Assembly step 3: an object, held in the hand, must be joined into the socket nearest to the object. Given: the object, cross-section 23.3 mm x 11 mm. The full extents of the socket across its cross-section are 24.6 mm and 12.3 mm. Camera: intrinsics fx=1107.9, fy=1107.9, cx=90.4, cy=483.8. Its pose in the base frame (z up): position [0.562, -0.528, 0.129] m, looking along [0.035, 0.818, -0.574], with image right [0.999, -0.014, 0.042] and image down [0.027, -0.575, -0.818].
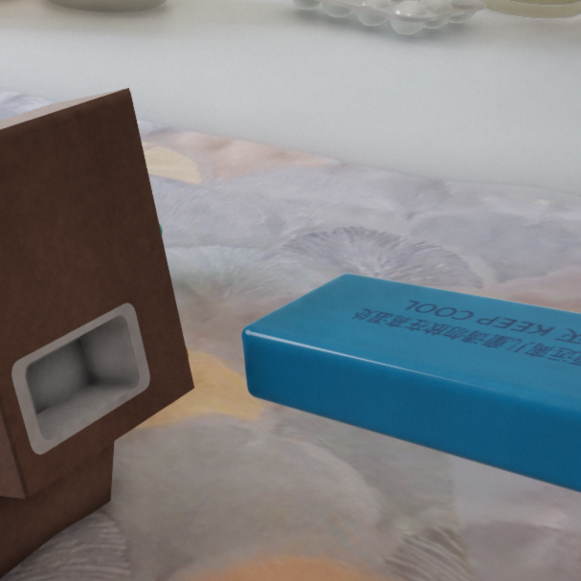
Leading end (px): (294, 332)
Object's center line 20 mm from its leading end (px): (413, 359)
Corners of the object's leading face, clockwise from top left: (235, 326), (343, 268), (348, 337), (243, 398)
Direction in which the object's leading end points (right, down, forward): [-0.64, -0.28, 0.71]
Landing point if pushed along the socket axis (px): (128, 335)
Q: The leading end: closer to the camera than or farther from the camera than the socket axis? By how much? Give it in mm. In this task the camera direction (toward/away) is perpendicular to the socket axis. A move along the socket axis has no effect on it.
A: 10.2 mm farther
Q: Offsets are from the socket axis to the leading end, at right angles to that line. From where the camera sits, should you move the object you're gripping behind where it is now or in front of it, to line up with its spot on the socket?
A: In front
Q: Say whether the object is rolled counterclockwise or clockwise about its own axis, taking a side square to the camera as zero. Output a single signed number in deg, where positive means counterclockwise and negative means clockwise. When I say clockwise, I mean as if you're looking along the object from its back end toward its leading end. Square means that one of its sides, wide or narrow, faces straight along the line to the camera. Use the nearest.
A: 30
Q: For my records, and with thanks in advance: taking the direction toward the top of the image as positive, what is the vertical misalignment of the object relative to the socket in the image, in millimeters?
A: +6.4 mm
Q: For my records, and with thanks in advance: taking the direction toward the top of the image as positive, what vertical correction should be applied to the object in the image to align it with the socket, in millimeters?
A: -6.4 mm
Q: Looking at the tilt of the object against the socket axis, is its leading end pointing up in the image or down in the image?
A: Up
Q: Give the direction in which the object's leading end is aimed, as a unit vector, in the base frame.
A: [-0.62, 0.75, -0.21]
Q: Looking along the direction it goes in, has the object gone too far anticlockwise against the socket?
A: Yes
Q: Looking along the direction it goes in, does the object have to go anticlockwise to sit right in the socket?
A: No
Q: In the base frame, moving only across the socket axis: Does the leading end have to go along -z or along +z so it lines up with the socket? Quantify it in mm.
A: 2.3 mm -z
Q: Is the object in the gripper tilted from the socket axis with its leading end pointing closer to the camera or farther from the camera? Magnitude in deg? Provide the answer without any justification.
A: 7° farther
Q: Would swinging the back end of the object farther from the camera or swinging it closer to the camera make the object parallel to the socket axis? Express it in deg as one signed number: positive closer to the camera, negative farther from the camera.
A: -7
